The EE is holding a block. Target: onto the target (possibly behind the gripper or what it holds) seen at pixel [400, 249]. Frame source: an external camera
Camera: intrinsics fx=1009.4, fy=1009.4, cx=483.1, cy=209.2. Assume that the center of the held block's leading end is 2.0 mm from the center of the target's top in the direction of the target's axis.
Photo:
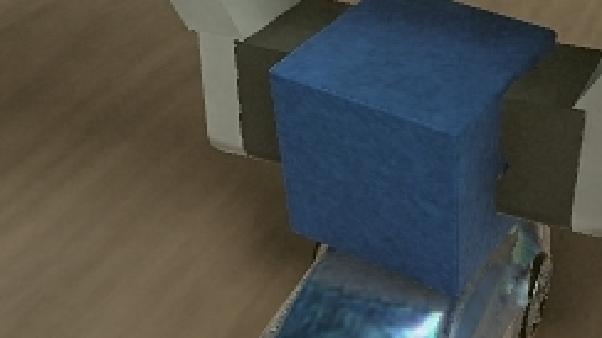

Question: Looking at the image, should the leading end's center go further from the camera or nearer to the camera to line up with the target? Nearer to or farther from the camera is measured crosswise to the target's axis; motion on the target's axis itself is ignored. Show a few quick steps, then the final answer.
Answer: Leading end at [421, 209], target at [400, 249]
Gap along the axis ≈ 2.0 mm
Pushed straight on, it lands at [421, 221]
Its miss has a component of 28.3 px further from the camera
Scale that way ≈ 4.53 px/mm
Offset = 28.3 / 4.53 = 6.2 mm
Answer: nearer

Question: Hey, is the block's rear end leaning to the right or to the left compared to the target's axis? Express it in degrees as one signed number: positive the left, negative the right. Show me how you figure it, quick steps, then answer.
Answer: Leading end at [421, 209]
20 mm back along its center line: [418, 83]
If it were straight, that would be at [424, 75]
The difference has a component of 6.2 px to the left
At about 8.25 px/mm, that's 6.2 / 8.25 = 0.8 mm
Its rear end leans asin(0.8 / 20) = 2° that way, so its leading end points to the right
Answer: 2

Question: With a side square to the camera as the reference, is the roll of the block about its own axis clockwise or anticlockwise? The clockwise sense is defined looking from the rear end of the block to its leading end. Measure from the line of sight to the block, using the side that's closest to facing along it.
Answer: clockwise

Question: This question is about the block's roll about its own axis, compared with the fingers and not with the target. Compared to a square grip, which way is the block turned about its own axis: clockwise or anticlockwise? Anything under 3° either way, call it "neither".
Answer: clockwise

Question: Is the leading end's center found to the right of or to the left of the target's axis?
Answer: right

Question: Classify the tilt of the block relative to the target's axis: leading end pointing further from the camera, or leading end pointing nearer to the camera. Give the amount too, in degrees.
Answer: further, 5°

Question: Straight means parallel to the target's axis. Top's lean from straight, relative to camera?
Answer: 5° toward the camera.

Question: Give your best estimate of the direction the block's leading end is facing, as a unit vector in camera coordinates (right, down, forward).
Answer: [-0.02, 0.76, 0.65]

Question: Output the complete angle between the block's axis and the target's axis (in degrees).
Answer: 5°
